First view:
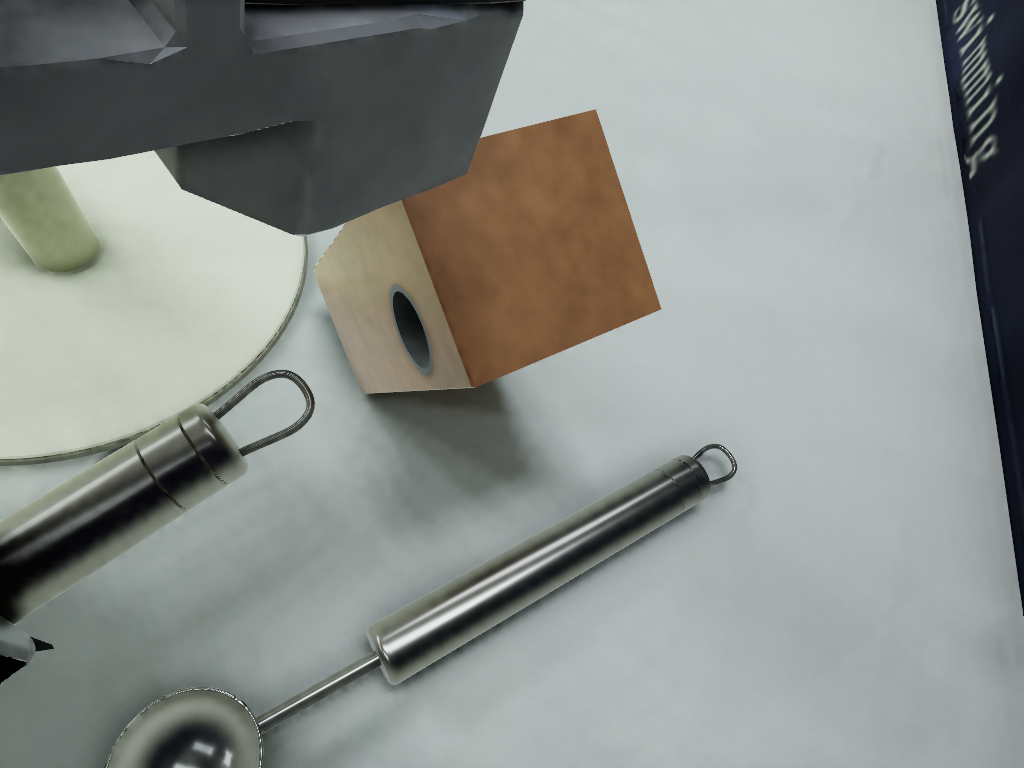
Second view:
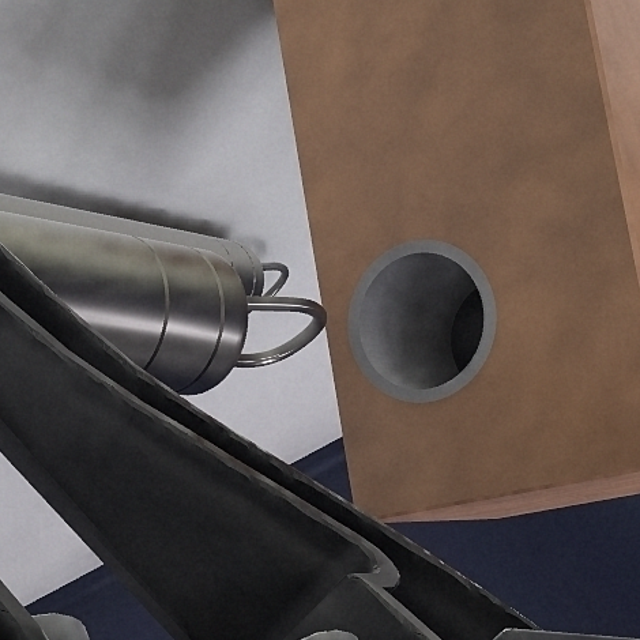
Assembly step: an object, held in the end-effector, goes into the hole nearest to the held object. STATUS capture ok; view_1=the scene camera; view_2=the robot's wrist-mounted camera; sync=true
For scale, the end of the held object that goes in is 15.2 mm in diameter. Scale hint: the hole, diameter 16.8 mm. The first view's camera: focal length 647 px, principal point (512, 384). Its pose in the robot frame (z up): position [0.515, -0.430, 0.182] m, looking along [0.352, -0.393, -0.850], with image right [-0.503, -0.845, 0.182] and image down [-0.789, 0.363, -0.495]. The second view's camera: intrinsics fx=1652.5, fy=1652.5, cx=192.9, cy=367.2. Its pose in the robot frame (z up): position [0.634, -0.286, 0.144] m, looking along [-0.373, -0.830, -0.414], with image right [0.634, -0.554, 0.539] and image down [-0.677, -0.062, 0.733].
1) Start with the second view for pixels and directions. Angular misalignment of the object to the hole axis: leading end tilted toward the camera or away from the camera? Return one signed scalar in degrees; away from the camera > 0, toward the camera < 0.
-13
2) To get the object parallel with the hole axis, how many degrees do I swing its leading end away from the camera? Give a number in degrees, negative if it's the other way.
+13
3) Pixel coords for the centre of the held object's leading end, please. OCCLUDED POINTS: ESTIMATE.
(308, 339)
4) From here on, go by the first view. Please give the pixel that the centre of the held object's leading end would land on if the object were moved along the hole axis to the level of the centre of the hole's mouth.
(420, 342)
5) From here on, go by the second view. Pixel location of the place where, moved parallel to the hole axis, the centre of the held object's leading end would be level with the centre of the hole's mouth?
(403, 353)
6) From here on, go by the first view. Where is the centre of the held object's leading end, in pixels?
(307, 385)
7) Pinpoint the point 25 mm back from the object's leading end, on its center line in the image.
(183, 463)
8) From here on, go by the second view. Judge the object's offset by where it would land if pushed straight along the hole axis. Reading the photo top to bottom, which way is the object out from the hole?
Toward the bottom
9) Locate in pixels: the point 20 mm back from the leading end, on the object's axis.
(177, 319)
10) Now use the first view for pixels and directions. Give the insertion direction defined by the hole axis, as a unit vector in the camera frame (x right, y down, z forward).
[0.84, -0.36, 0.39]
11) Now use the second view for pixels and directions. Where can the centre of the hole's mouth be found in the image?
(420, 320)
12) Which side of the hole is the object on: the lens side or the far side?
the far side
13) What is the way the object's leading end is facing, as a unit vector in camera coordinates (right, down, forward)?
[0.72, 0.09, 0.69]
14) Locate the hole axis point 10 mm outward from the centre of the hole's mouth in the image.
(382, 313)
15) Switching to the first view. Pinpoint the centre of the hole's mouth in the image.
(410, 330)
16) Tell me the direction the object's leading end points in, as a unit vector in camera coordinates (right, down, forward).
[0.78, -0.55, 0.29]
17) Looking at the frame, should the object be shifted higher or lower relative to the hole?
Higher
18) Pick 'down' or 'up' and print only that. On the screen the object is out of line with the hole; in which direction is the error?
down
